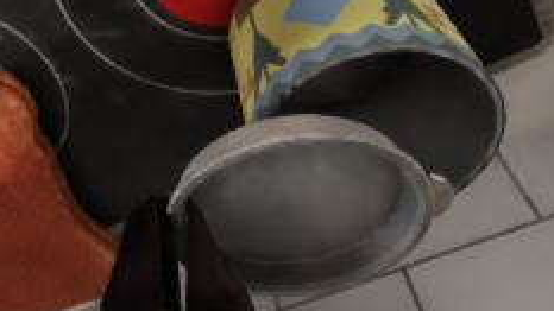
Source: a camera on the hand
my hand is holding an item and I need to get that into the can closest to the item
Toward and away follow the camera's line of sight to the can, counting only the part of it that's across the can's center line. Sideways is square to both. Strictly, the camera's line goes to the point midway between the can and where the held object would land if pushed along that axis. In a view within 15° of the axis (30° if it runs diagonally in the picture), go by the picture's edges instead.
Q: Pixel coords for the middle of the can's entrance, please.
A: [377, 144]

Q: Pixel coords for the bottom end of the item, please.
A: [290, 193]

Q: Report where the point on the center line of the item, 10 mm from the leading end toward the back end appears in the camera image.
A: [298, 227]

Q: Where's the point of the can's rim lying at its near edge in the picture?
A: [353, 58]

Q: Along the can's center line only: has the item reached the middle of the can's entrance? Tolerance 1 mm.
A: No

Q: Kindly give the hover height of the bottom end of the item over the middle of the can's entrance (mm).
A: 6.0

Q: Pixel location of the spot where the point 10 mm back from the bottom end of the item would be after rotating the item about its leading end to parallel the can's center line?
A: [298, 226]

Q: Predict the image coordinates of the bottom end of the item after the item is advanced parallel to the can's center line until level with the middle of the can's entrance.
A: [286, 175]

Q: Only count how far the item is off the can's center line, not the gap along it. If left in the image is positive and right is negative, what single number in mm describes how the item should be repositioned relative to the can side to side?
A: -24.4 mm

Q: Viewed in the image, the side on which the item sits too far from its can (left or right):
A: Left

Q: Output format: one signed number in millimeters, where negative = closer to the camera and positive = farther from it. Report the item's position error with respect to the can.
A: 2.2

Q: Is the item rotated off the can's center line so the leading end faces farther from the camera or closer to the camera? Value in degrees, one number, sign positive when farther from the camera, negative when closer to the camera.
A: -3

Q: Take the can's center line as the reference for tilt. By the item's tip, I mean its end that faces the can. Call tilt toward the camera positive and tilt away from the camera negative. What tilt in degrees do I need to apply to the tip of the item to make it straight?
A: -3°

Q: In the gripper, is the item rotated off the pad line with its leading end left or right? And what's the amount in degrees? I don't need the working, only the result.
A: 0°

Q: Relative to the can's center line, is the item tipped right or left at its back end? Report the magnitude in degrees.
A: 2° left

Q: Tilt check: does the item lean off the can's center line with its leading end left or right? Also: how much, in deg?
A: 2° right
